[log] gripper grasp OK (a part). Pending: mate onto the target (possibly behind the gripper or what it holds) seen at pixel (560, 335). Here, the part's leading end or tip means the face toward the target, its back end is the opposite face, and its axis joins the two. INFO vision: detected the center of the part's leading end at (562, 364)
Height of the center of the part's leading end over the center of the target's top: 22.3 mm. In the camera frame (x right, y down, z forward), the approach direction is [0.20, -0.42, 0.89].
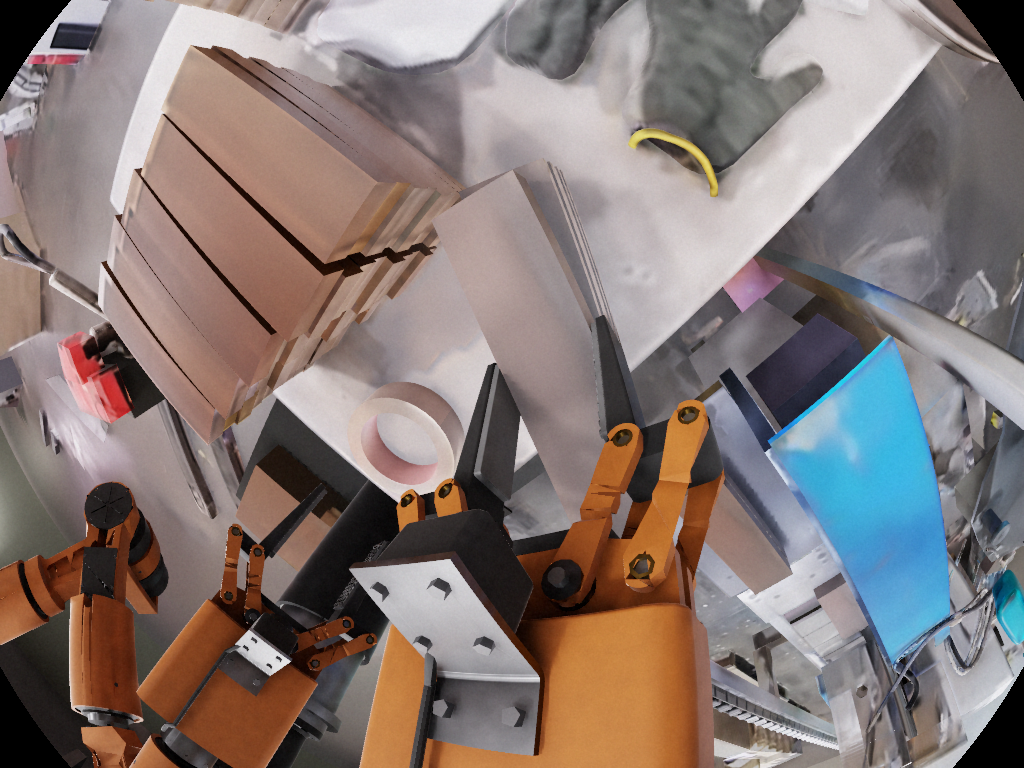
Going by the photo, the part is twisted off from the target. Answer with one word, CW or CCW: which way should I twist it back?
CW

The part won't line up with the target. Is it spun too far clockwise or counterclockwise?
It's spun 8° too far counterclockwise.

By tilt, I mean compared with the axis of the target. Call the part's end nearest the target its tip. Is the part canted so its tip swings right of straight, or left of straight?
Right

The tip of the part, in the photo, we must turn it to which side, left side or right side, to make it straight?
left

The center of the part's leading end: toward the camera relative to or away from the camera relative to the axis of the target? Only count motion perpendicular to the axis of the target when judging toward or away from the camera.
away

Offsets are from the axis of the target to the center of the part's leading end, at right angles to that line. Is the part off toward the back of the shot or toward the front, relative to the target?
Toward the back

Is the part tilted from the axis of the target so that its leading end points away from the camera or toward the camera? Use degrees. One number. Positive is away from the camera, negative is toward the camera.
+8

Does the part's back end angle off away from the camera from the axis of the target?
no
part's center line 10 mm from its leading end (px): (557, 369)
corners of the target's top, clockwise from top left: (457, 191), (543, 157), (641, 462), (568, 477)
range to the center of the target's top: 20.9 cm
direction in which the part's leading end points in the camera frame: [0.35, -0.25, 0.90]
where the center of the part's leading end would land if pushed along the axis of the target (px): (565, 348)
